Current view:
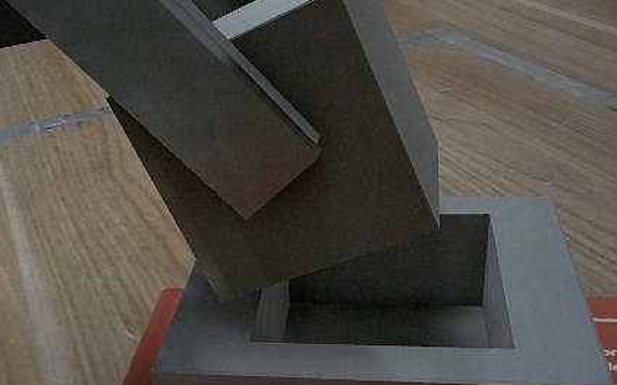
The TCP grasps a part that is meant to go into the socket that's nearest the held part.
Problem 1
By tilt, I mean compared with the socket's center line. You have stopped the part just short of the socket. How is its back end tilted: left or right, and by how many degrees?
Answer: Left, 21.3°
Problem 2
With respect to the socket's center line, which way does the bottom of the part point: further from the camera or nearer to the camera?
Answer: Nearer
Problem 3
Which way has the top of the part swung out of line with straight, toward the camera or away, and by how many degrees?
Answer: Away from the camera, 6.6°
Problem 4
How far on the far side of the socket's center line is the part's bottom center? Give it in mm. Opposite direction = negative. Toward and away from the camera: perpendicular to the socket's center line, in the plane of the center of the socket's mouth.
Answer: +5
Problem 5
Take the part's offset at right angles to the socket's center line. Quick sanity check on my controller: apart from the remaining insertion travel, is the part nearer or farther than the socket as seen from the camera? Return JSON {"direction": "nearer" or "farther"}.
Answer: {"direction": "farther"}
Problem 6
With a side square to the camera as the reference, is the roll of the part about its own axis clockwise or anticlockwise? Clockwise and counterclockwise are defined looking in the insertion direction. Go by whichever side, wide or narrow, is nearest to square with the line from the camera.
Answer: Clockwise
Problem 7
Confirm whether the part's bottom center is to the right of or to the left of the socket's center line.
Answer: Left
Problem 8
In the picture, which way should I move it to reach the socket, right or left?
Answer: right
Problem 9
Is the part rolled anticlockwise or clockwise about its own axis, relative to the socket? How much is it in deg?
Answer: Clockwise, 0.8 degrees
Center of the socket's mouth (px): (380, 271)
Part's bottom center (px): (336, 217)
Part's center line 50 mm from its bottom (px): (249, 35)
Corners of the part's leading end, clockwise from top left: (262, 207), (437, 141), (439, 230), (220, 303)
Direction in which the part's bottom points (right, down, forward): [0.44, 0.82, 0.36]
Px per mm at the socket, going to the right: 3.9
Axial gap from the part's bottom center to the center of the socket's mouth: 14 mm
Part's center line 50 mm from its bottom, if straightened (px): (327, 19)
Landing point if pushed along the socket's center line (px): (338, 262)
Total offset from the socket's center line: 12 mm
